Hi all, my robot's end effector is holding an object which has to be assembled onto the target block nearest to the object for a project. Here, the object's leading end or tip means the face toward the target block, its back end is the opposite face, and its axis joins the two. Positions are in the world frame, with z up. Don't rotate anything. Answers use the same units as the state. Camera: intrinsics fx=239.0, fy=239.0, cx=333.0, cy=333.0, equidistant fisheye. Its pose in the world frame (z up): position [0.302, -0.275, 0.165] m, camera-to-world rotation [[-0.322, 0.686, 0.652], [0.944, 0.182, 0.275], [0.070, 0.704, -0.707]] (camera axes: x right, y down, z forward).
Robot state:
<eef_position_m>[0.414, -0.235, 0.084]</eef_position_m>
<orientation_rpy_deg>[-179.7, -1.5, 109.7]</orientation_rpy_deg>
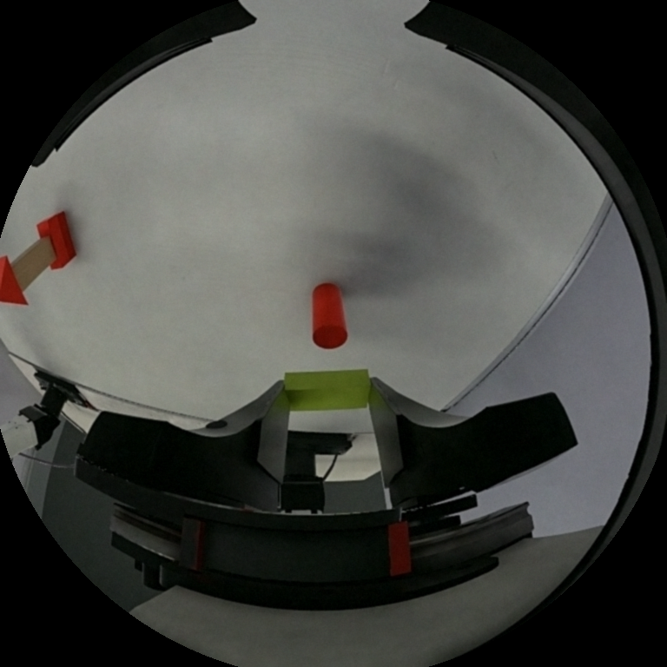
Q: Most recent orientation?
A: [-179.7, -1.5, 109.7]

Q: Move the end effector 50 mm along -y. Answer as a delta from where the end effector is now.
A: [0.000, -0.050, 0.000]

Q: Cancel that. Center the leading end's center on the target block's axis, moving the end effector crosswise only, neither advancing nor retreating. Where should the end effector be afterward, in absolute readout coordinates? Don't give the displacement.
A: [0.403, -0.235, 0.084]
